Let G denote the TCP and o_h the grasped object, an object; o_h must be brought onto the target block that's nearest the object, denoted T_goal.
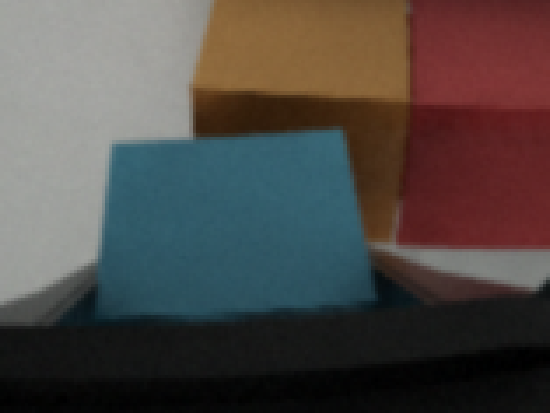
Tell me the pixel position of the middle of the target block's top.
[297, 172]

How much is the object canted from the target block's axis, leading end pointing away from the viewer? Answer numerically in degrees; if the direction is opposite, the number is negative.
+5

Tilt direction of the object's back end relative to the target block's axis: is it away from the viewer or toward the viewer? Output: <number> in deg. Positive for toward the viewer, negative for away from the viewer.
+5

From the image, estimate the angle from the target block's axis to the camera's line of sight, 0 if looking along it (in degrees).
45°

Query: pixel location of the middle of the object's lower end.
[233, 218]

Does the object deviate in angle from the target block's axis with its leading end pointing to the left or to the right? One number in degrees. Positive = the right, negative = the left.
-9

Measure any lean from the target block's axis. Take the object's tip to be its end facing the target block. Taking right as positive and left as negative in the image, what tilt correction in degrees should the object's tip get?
9°

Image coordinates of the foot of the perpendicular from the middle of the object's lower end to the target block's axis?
[291, 222]

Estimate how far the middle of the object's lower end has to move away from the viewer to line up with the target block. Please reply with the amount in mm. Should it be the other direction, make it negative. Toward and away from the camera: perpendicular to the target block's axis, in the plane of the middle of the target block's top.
-1.3

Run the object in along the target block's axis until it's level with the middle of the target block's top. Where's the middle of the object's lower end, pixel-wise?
[242, 169]

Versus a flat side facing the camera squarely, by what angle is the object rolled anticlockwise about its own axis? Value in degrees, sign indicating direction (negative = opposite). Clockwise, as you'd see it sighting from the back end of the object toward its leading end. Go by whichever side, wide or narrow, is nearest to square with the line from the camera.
+2

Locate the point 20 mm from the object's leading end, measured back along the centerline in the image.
[237, 299]
